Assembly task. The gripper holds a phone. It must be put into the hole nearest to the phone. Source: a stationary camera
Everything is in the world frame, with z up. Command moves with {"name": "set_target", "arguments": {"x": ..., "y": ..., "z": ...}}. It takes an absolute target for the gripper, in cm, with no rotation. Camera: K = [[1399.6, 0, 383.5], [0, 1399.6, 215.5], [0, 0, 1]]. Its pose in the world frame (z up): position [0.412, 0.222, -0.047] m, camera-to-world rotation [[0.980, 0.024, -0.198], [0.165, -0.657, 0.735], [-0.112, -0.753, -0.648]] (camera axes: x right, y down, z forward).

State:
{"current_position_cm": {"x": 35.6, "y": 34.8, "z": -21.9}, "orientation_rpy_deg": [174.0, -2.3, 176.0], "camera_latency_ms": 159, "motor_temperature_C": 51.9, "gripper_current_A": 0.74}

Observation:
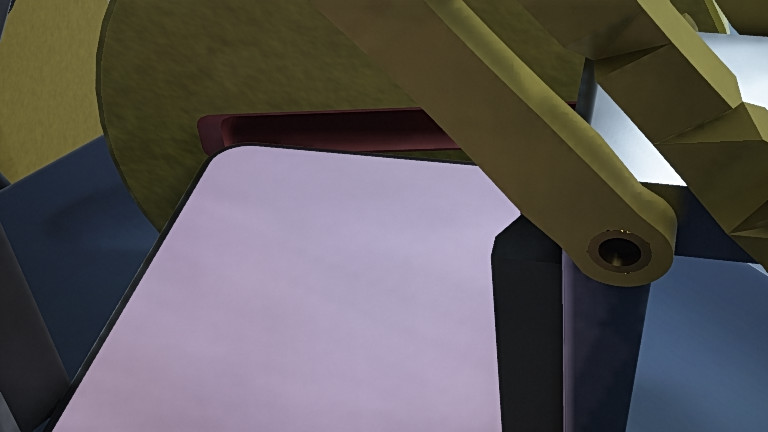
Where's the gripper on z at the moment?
-21.9
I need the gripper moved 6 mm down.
{"name": "set_target", "arguments": {"x": 35.6, "y": 34.8, "z": -22.5}}
